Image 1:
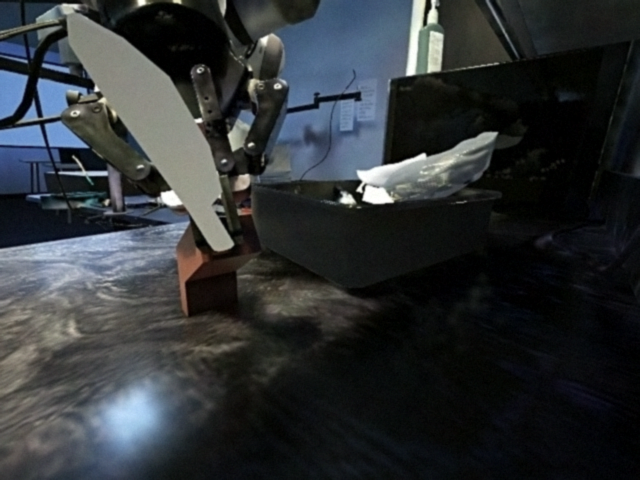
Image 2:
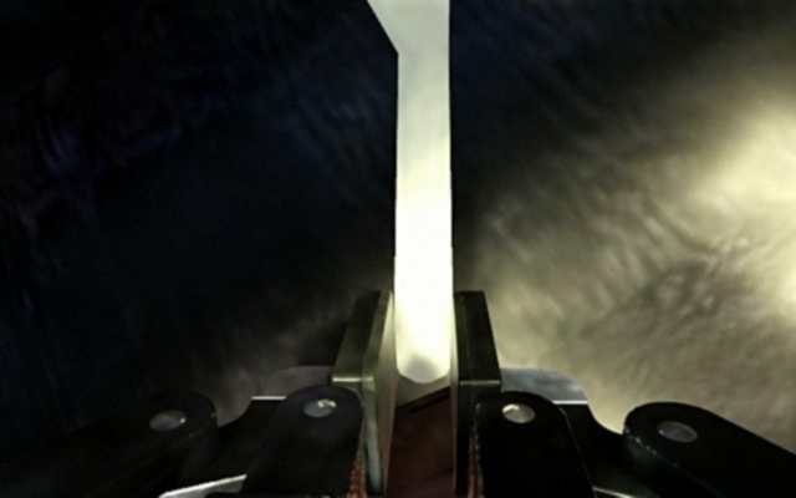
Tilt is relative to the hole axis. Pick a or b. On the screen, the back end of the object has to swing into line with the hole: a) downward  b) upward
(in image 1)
b
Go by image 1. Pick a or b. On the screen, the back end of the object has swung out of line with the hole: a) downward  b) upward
a
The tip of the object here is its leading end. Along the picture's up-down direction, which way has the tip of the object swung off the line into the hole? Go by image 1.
Upward
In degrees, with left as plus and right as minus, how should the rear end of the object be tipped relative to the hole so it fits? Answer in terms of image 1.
-23°
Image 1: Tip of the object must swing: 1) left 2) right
1
